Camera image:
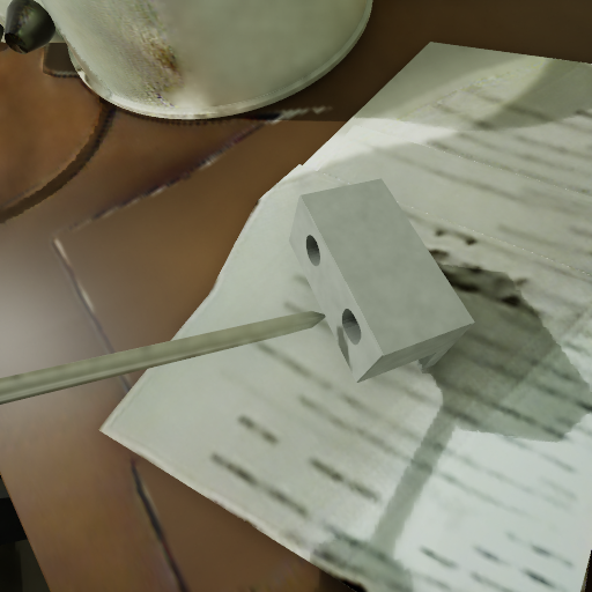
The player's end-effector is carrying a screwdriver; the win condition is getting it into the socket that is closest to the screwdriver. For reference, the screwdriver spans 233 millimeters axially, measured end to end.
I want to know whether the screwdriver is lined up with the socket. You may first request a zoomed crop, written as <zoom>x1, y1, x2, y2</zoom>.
<zoom>270, 230, 430, 390</zoom>
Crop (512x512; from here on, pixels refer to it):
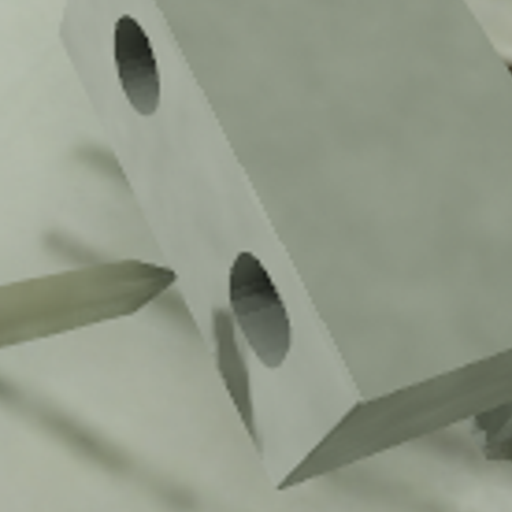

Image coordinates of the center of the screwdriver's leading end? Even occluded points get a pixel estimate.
(173, 276)

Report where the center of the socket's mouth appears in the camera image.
(258, 310)

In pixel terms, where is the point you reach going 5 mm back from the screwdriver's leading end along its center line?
(131, 286)

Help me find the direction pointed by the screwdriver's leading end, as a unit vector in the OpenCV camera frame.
[0.86, -0.17, 0.47]

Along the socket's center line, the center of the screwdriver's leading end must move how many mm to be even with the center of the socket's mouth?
4 mm

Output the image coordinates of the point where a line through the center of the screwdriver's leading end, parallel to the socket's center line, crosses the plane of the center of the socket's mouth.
(212, 264)

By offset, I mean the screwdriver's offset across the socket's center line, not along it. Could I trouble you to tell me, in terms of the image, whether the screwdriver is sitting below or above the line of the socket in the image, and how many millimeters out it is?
Above, 6 mm

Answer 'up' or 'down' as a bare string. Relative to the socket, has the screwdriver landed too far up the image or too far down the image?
up

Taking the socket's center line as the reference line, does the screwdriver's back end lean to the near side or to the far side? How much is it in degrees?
10° to the near side

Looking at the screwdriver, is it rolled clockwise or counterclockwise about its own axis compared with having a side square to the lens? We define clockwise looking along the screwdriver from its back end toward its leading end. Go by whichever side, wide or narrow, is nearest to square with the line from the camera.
Counterclockwise

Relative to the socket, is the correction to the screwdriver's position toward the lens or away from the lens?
Toward the lens

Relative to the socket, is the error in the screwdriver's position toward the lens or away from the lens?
Away from the lens

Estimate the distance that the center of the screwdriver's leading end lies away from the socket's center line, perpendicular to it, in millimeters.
9
